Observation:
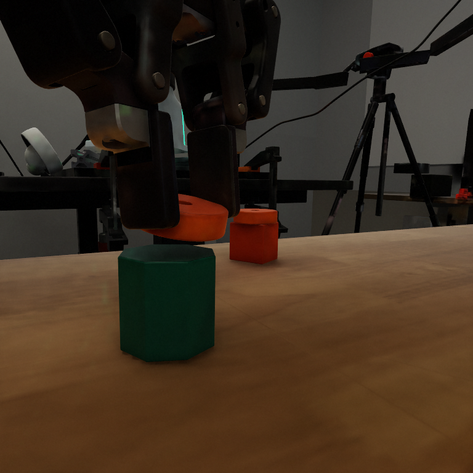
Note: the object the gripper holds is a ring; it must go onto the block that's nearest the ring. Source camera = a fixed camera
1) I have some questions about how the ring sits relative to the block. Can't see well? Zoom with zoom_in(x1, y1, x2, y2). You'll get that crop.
zoom_in(70, 130, 280, 340)
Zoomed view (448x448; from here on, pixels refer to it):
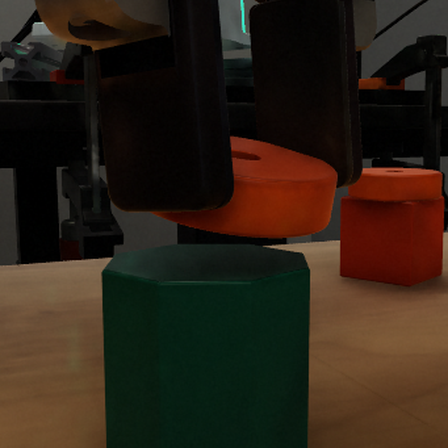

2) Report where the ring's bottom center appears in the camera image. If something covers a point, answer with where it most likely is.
[231, 206]

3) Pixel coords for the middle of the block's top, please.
[208, 260]

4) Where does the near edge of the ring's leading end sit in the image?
[230, 236]

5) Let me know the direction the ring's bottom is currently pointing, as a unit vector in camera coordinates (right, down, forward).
[-0.19, 0.95, 0.26]

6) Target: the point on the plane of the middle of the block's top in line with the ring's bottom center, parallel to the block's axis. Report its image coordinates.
[231, 262]

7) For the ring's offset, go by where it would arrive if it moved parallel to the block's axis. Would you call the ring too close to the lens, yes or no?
Yes

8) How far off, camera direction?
2.1 mm too close to the camera.

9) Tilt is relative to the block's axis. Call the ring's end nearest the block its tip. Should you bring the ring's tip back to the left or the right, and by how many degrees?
The right, 8.4°

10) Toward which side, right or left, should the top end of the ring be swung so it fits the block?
left

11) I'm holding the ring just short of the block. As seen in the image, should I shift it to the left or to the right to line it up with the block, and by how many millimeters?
To the left, 4.2 mm

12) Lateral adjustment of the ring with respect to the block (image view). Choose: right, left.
Left

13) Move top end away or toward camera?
away
